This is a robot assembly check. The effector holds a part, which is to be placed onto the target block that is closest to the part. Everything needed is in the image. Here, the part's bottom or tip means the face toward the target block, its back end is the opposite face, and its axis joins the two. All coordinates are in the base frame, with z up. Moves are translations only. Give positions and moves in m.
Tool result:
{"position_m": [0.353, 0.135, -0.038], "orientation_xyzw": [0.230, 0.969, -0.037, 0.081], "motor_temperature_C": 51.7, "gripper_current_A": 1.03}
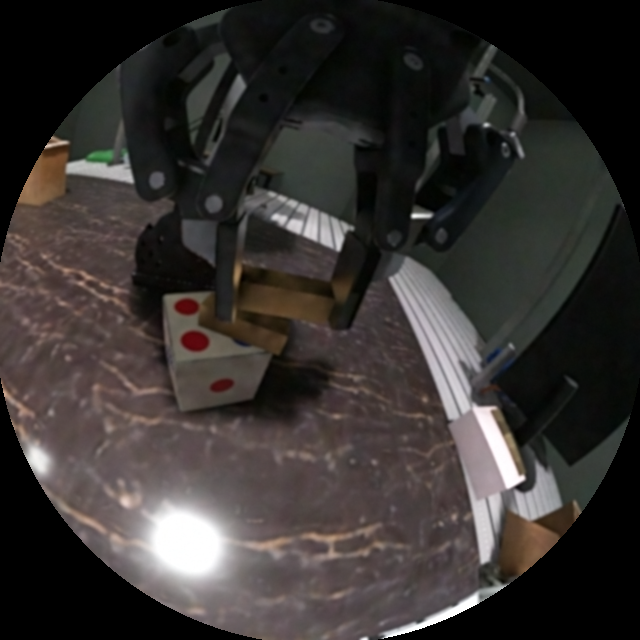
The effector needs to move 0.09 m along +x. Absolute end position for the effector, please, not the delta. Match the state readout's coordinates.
[0.443, 0.135, -0.038]
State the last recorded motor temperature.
51.7 C
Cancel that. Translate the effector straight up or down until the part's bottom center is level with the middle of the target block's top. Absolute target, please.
[0.353, 0.135, -0.052]
